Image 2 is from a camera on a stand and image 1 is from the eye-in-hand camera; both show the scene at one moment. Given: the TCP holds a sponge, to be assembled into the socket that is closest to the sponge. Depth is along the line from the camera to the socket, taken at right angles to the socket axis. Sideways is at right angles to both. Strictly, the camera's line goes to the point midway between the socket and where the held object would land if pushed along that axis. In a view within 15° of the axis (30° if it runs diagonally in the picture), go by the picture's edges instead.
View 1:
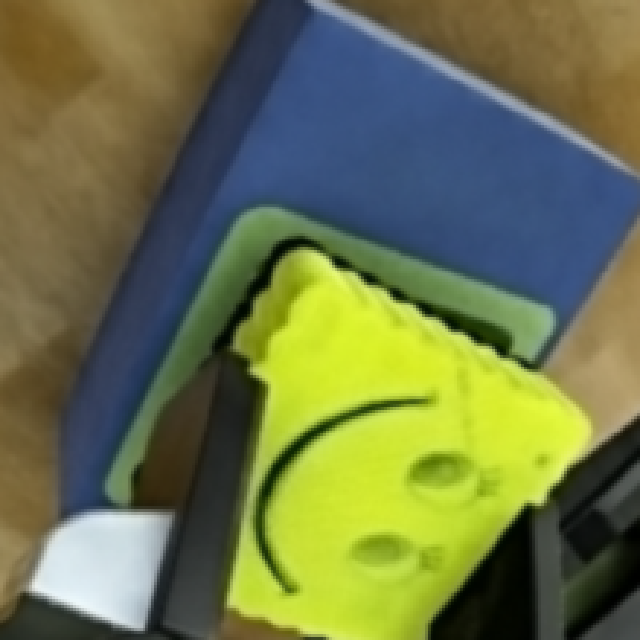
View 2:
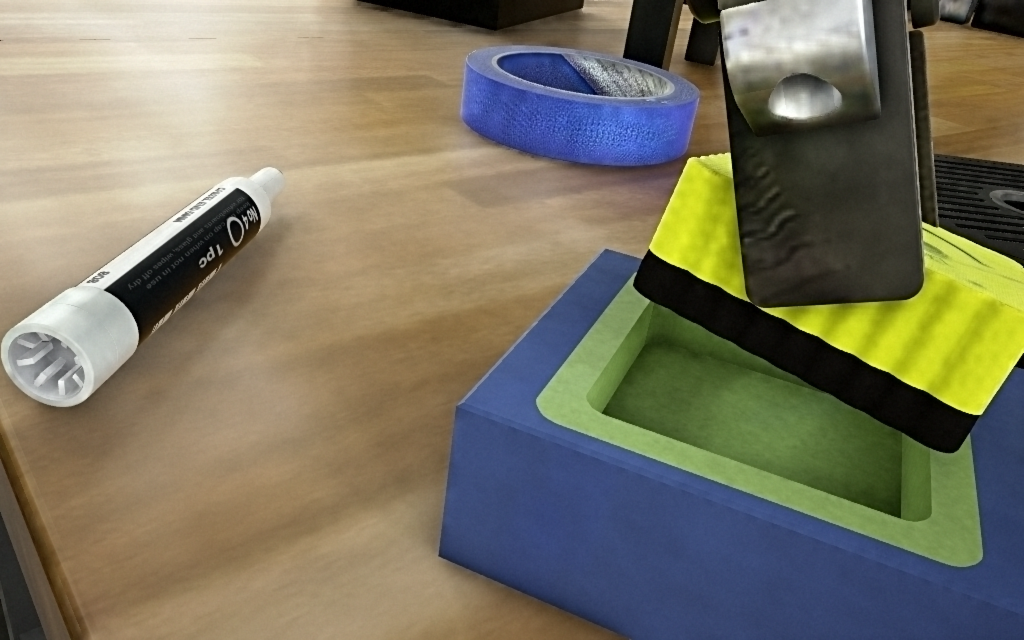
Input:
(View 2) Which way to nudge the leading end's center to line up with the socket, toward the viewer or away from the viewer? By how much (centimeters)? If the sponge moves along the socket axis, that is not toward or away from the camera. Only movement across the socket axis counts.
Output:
toward, 0.40 cm
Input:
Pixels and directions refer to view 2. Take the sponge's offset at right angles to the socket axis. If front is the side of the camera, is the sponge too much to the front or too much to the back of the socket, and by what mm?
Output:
Too much to the back, 4.0 mm.
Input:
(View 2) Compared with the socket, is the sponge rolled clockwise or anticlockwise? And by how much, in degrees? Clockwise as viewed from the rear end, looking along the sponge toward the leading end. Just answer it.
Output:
clockwise, 7 degrees
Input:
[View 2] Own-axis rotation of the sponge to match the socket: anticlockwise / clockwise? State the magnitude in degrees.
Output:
anticlockwise, 7 degrees
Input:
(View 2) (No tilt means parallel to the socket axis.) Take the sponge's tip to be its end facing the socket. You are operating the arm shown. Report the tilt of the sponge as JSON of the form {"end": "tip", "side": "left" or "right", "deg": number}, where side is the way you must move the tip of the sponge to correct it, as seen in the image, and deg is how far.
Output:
{"end": "tip", "side": "right", "deg": 9}
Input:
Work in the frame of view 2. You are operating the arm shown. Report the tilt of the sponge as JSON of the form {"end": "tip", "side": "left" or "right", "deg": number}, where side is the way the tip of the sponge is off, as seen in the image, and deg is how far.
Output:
{"end": "tip", "side": "left", "deg": 9}
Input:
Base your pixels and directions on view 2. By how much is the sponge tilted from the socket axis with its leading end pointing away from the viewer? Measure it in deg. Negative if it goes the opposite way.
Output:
-9
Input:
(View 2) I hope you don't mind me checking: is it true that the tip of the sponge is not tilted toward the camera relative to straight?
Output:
No
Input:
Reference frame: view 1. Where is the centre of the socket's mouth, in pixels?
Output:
[334, 414]
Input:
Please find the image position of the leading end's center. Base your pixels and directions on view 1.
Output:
[337, 431]
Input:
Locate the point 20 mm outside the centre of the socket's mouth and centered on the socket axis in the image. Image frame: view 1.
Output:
[369, 495]
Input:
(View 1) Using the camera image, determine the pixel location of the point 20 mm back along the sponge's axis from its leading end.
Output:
[368, 501]
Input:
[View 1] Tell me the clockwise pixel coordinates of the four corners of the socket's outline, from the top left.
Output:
[266, 246], [522, 332], [383, 529], [141, 485]
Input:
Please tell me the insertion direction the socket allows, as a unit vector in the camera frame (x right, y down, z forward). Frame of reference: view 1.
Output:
[-0.31, -0.36, 0.88]
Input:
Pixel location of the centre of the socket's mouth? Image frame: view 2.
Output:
[769, 382]
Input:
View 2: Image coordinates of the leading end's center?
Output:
[806, 331]
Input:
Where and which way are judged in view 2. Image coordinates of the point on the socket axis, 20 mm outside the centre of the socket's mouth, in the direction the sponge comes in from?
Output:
[804, 277]
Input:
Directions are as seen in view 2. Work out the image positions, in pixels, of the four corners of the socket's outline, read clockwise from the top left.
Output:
[661, 284], [926, 362], [932, 530], [578, 405]
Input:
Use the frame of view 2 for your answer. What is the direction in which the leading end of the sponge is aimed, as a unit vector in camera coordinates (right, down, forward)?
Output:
[-0.34, 0.86, 0.39]
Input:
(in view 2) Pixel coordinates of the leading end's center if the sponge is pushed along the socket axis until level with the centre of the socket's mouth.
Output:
[790, 377]
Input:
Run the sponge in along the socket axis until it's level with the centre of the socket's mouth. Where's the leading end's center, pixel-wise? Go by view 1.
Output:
[322, 396]
